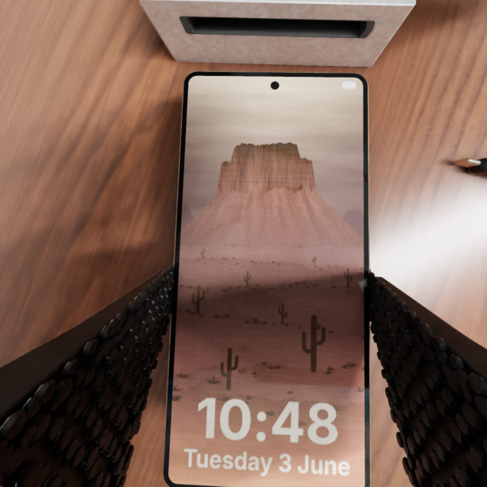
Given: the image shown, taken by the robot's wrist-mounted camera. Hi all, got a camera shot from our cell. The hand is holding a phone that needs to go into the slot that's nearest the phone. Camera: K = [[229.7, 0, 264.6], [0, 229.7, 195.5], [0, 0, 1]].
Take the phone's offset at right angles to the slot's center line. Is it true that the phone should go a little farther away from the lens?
Yes
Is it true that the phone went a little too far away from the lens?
No
